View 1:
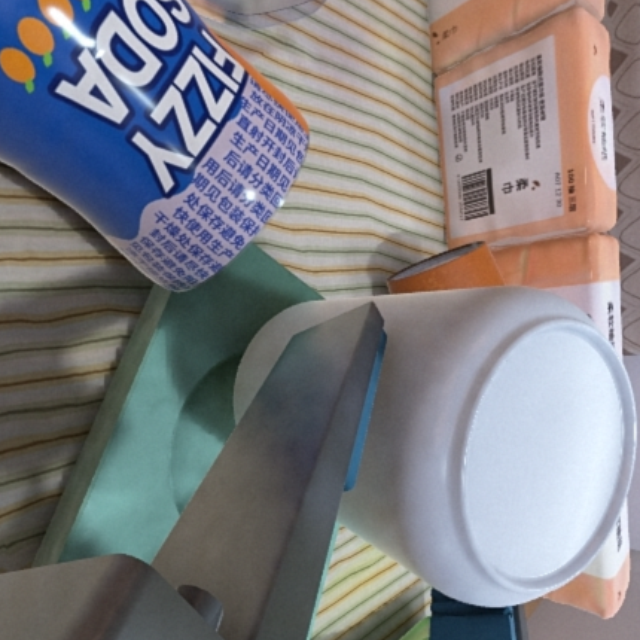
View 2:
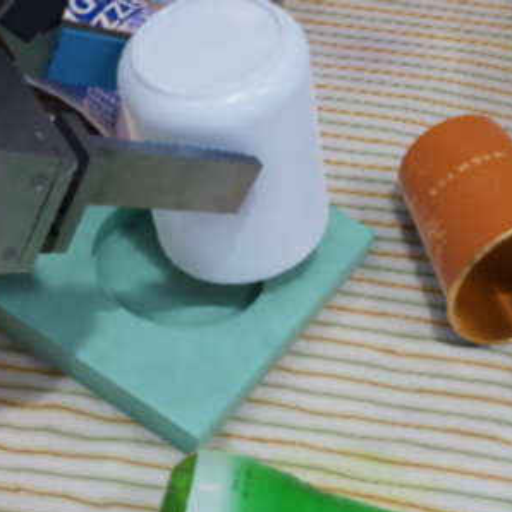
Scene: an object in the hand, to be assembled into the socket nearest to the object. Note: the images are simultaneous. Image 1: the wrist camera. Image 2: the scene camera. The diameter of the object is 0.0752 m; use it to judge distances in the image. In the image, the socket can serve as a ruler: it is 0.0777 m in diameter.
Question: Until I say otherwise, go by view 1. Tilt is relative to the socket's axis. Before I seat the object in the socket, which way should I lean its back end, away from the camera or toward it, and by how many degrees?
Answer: Away from the camera, by 15 degrees.
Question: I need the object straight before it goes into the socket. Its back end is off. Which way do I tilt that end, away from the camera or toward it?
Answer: Away from the camera.
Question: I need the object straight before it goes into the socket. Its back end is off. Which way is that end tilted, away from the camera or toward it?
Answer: Toward the camera.
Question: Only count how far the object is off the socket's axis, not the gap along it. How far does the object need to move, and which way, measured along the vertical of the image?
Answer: 24.6 mm toward the bottom
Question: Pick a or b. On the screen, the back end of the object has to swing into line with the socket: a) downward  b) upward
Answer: b
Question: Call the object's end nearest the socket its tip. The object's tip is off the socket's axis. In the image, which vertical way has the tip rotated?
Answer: Up
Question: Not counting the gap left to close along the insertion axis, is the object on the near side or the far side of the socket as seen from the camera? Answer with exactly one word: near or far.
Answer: far
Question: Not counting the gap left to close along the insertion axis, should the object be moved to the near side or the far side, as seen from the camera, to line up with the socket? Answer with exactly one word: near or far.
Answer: near
